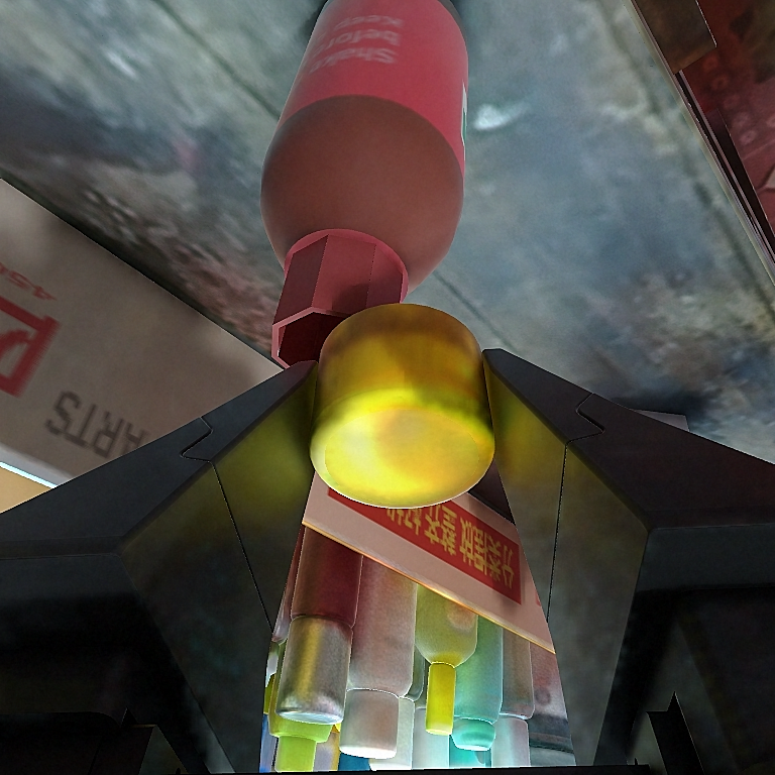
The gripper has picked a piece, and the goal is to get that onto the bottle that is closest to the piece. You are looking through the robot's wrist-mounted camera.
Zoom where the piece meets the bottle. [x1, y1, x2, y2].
[150, 170, 620, 640]
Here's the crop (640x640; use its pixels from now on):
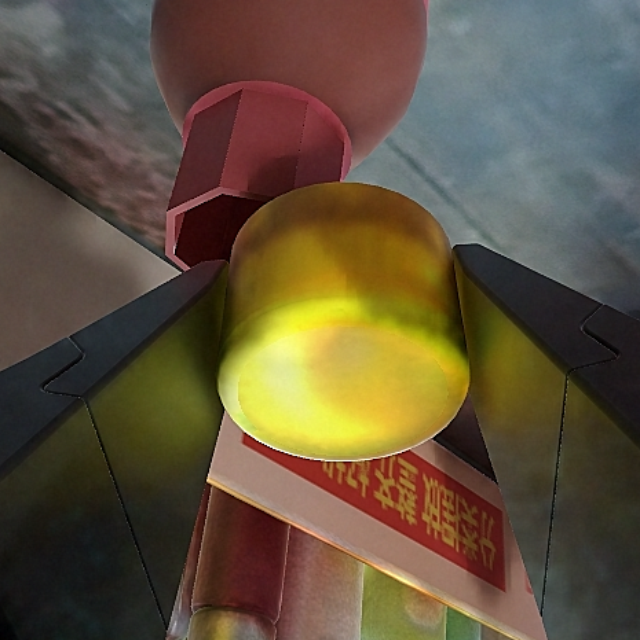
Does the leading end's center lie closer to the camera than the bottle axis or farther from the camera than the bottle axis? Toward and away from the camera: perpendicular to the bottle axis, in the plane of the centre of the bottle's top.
closer
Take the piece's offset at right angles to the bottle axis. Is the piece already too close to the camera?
Yes
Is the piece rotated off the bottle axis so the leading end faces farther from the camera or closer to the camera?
farther
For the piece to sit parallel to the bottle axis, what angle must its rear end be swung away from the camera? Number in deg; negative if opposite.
8
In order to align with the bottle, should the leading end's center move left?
yes
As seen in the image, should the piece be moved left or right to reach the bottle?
Left
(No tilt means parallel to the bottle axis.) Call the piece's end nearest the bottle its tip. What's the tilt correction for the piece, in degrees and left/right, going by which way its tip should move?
4° right
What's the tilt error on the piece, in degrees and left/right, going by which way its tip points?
4° left
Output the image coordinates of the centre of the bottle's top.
[247, 248]
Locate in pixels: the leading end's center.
[341, 261]
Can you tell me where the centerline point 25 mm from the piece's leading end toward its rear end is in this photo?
[342, 388]
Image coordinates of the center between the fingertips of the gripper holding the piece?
[349, 271]
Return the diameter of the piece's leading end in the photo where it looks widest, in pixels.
213 px
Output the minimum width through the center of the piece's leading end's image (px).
156 px
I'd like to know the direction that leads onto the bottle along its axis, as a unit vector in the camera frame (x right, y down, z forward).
[0.10, -0.79, 0.60]
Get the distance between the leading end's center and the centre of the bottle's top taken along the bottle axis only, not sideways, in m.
0.0049 m
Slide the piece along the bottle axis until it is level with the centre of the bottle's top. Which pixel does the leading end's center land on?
[343, 238]
